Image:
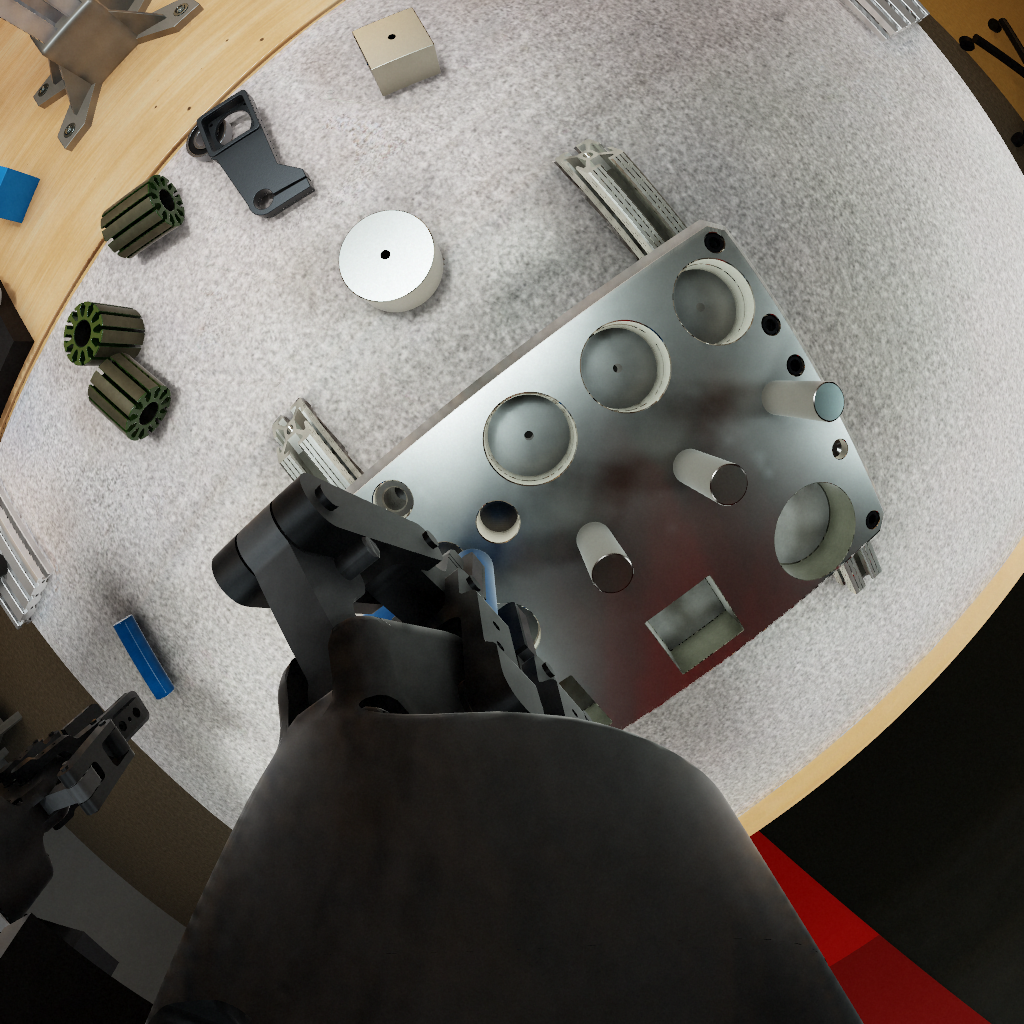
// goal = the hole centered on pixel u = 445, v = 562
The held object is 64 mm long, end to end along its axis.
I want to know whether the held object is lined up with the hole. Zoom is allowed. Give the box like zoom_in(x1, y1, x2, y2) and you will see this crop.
zoom_in(380, 490, 540, 650)
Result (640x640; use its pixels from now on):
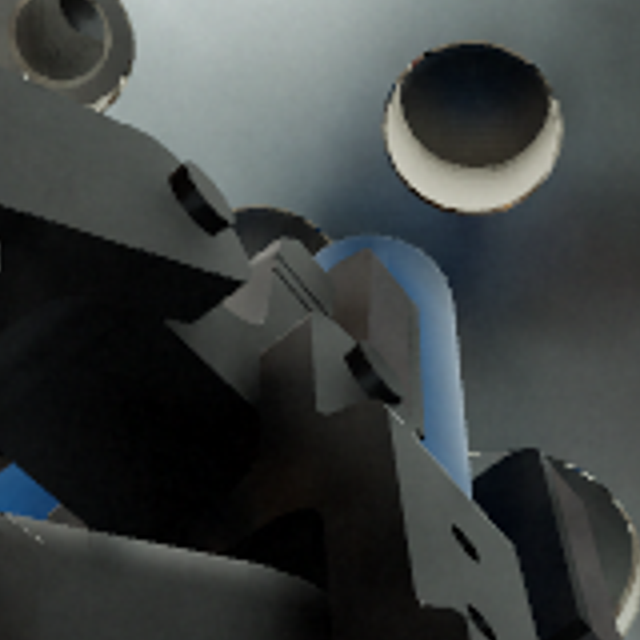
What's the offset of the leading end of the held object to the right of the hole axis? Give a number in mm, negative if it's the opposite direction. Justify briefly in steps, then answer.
Leading end at (371, 311), hole at (261, 289)
Gap along the axis ≈ 1.3 mm
Pushed straight in, it lands at (372, 307)
Its miss has a component of 111.1 px right
Scale that way ≈ 9.07 px/mm
Offset = 111.1 / 9.07 = 12.2 mm
Final answer: 12.2
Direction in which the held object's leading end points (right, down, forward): [-0.06, -0.22, 0.97]
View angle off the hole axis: 20 degrees
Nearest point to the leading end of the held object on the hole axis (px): (259, 292)
